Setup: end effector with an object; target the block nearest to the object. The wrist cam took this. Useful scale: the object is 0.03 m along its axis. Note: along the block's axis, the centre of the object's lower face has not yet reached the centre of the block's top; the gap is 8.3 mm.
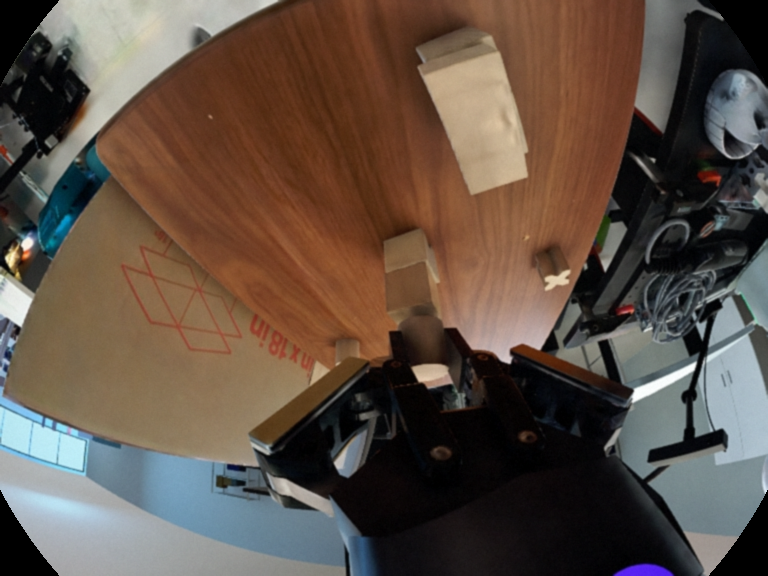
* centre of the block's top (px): (415, 317)
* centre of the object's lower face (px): (420, 327)
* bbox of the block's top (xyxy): [385, 301, 443, 331]
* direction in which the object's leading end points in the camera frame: [-0.05, -0.80, 0.60]
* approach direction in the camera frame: [-0.05, -0.83, 0.56]
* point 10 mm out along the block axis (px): (417, 331)
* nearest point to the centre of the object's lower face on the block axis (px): (417, 329)
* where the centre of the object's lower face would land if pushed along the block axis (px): (418, 315)

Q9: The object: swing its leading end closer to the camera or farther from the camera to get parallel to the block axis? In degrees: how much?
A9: closer, 2.9°

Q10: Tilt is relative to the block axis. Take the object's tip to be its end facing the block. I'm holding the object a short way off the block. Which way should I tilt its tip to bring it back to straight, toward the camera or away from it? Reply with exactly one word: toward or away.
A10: toward

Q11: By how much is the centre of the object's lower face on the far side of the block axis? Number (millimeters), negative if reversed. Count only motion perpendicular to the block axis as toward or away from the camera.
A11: -2.6
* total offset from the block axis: 3.1 mm
